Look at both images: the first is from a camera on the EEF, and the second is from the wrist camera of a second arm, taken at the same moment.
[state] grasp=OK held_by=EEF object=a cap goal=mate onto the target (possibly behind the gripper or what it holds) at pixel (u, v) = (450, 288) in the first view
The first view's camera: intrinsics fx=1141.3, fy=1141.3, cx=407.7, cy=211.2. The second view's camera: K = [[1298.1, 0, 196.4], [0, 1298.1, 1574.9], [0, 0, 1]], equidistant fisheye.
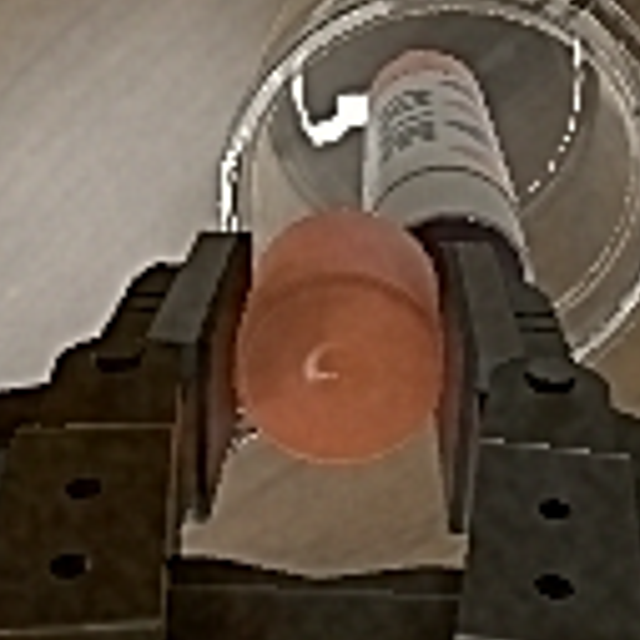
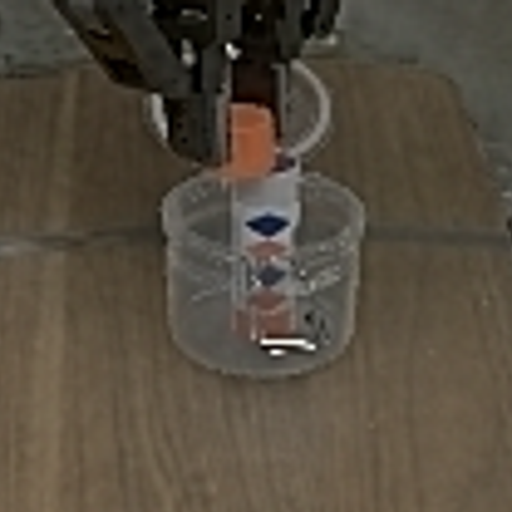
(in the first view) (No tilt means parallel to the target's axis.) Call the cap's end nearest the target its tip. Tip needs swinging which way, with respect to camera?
Toward the camera.
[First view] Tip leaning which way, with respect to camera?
Away from the camera.
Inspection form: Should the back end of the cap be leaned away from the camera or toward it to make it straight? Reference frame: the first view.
The back end should be leaned 3° away from the camera.
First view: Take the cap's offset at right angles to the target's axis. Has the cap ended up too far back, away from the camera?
No
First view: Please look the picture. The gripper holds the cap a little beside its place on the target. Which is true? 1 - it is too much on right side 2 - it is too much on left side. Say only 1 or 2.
2
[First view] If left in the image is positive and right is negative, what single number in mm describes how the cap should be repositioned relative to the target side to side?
-16 mm
